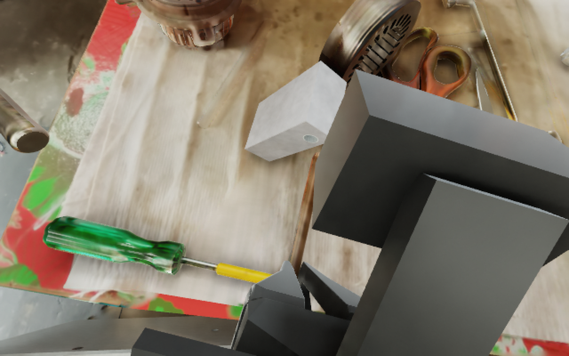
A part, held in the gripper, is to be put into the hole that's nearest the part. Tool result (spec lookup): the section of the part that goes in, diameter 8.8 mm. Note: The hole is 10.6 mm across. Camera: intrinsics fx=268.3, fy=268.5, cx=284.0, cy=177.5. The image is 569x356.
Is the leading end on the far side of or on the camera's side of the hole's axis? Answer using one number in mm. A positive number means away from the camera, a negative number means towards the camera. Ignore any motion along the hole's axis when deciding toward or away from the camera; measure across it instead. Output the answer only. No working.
+1.9

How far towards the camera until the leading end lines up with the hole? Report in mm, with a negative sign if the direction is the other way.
+1.9

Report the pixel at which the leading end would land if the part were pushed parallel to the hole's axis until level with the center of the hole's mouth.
(321, 142)

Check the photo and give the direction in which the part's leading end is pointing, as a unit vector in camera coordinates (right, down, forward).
[0.24, -0.92, 0.32]

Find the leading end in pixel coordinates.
(318, 154)

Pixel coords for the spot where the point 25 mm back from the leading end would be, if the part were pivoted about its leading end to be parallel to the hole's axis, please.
(312, 186)

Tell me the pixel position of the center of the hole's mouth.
(310, 138)

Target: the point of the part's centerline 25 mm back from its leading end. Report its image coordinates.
(311, 185)

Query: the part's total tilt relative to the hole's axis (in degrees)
1
